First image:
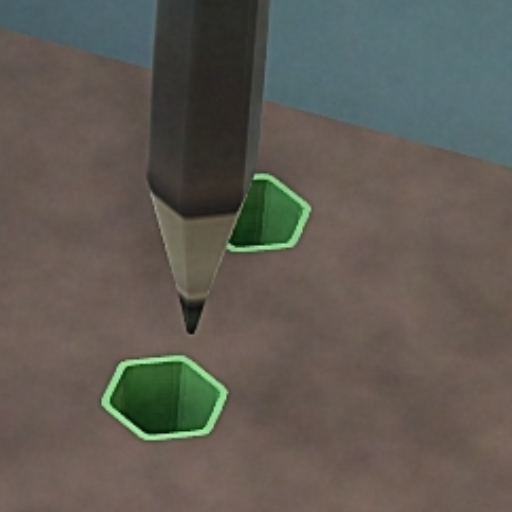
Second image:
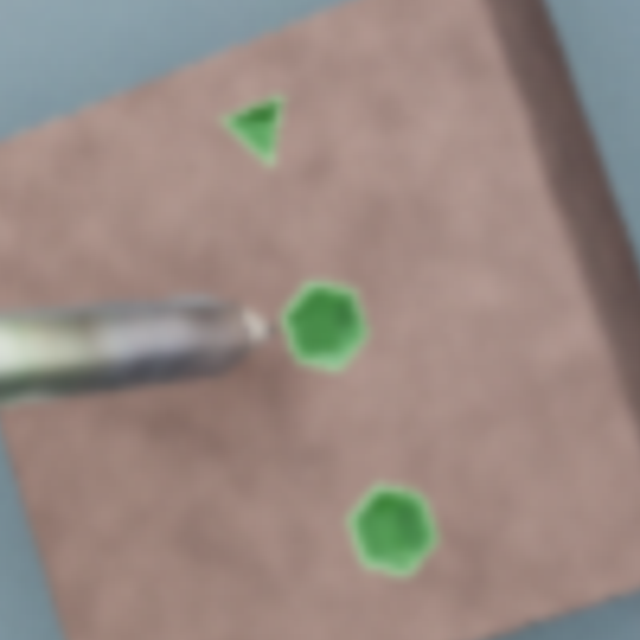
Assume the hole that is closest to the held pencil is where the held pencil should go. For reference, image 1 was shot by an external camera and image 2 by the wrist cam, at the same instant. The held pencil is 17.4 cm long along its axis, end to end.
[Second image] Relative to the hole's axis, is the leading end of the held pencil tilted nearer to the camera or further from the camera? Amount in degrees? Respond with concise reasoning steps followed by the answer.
If it were straight, the held pencil would be seen about 23° from end-on
It's seen about 22° from end-on
Its tail end leans 23 - 22 = 1° nearer to the camera, so its leading end points further from the camera
So: further, 1°
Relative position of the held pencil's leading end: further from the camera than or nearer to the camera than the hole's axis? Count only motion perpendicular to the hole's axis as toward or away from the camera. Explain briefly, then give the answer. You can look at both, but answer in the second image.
The second image: leading end at [275, 328], hole at [324, 325]
The first image: leading end at [191, 331], hole at [164, 397]
Let g be the gap along the axis, d the offset away from the second image's camera, and s the offset downward in the second image
s ≈ -0.3 mm
In the second image it looks 4.5 mm out along the axis: 0.37 g + 0.93 d = 4.5
In the first image it looks 4.6 mm out along the axis: 0.69 g - 0.33 d + 0.64 s = 4.6
Solving: g = 7.8 mm, d = 1.7 mm
So: further
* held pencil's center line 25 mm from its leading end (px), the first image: [209, 57]
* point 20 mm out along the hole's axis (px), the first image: [180, 188]
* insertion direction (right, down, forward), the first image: [-0.17, 0.66, 0.73]
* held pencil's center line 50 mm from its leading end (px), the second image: [35, 354]
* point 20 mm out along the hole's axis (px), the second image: [241, 336]
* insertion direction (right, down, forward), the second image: [0.40, 0.09, 0.91]
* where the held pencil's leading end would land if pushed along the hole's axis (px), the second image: [307, 324]
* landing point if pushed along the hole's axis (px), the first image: [184, 410]
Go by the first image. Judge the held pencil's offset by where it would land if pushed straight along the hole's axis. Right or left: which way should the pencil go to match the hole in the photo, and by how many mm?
Left, 1.4 mm
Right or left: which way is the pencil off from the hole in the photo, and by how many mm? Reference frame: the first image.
Right, 1.4 mm
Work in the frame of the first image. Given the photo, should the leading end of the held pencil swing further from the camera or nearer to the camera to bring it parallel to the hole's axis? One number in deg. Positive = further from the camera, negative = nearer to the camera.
0
